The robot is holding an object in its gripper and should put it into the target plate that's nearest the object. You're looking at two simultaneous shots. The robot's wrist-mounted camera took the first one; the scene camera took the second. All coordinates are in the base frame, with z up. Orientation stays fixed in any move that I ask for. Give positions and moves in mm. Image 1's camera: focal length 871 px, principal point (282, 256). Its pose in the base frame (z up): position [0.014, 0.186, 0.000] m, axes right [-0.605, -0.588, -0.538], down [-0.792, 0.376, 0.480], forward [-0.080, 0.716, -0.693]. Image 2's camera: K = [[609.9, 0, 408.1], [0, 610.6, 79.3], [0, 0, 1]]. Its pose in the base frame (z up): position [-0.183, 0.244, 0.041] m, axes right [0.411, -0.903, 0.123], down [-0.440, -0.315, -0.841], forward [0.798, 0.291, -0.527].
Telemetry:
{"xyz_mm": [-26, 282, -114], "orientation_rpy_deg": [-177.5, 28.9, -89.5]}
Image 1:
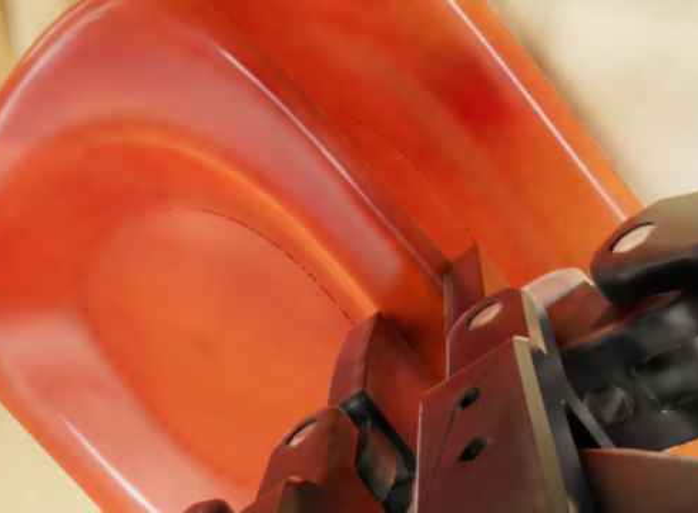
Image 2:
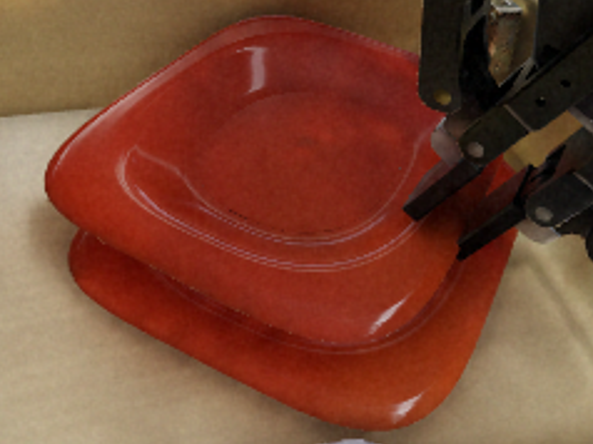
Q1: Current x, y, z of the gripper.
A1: [-26, 282, -114]
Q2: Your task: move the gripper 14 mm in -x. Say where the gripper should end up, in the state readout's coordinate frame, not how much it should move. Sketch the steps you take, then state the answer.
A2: Now at [-26, 282, -114]
Move by [-14, 0, 0]
x: -26 - 14 = -40
y: 282 + 0 = 282
z: -114 + 0 = -114
Answer: [-40, 282, -114]
